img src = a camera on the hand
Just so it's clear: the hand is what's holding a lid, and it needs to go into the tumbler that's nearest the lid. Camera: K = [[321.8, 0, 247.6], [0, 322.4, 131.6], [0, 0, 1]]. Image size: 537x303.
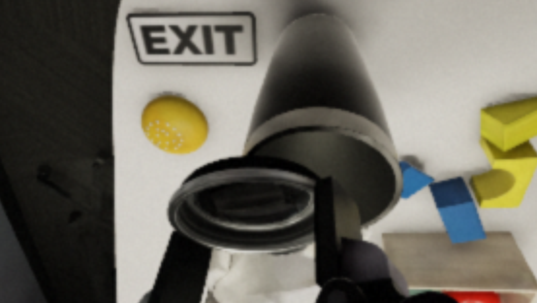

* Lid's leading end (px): (253, 197)
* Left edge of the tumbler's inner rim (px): (243, 181)
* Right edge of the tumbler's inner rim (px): (394, 196)
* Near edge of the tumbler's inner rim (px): (326, 131)
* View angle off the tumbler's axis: 49 deg
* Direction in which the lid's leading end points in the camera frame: [0.01, -0.76, 0.65]
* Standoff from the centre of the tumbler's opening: 7.2 mm
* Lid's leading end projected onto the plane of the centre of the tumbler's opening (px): (255, 185)
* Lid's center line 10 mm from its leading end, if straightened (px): (249, 216)
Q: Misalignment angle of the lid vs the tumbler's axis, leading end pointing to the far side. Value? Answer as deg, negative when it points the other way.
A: -10
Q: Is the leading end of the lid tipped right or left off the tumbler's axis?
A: Left
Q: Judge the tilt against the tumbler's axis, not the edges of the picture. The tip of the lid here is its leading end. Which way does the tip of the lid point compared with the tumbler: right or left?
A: Left
